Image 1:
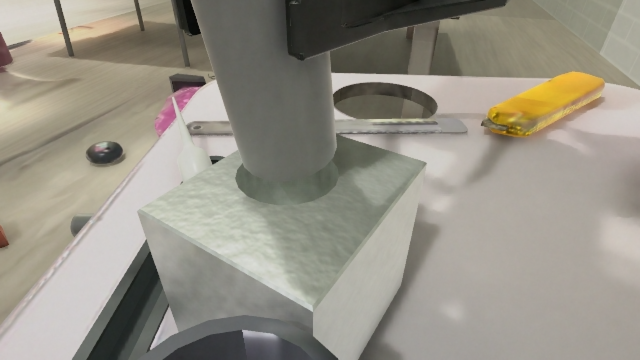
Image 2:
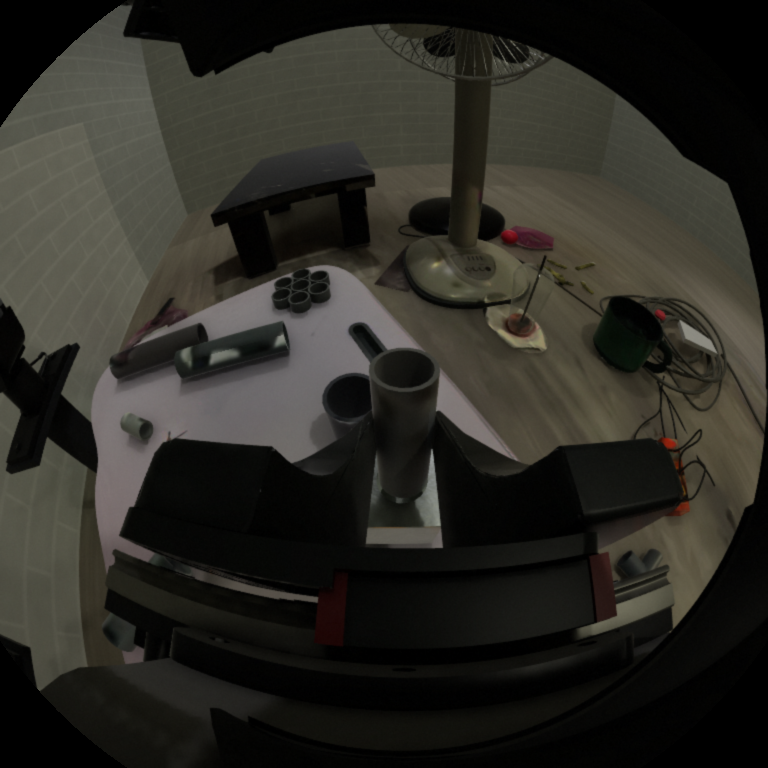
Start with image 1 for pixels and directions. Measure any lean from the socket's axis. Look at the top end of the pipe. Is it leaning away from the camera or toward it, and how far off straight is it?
Toward the camera, 9 degrees
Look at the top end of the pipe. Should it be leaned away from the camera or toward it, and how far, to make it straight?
Away from the camera, 9 degrees
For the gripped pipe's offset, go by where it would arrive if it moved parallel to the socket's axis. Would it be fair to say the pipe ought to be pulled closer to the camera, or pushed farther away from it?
pulled
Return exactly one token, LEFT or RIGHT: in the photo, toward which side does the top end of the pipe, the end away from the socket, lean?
LEFT
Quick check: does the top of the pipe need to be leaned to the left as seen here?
No.
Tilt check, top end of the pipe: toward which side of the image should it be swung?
Right
